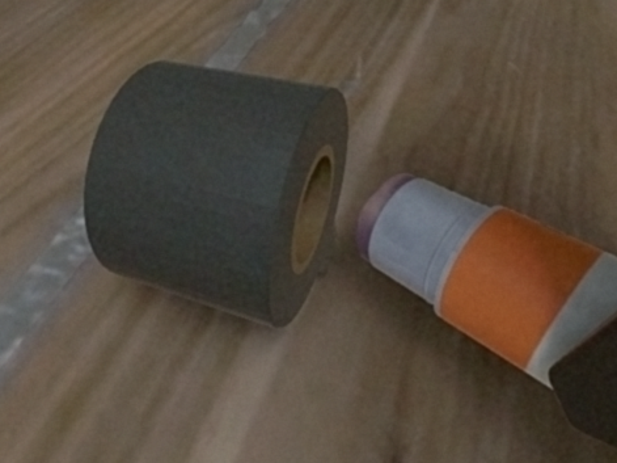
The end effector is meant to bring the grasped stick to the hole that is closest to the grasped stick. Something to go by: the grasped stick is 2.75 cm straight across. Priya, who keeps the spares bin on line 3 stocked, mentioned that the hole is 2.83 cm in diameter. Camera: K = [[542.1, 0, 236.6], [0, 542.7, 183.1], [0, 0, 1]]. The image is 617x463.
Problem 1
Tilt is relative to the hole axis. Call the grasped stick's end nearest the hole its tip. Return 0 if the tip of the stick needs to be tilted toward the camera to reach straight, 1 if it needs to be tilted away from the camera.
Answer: 0

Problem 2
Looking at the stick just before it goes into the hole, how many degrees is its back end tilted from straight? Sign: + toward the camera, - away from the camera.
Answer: +22°
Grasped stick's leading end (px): [381, 213]
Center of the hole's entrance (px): [314, 209]
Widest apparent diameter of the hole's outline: 112 px
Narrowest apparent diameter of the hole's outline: 25 px
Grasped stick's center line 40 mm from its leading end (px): [545, 302]
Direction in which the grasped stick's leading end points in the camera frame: [-0.63, -0.40, 0.66]

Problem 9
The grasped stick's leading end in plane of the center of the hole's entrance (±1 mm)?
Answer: No
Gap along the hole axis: 16.2 mm
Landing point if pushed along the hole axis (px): [318, 198]
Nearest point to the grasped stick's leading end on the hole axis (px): [377, 225]
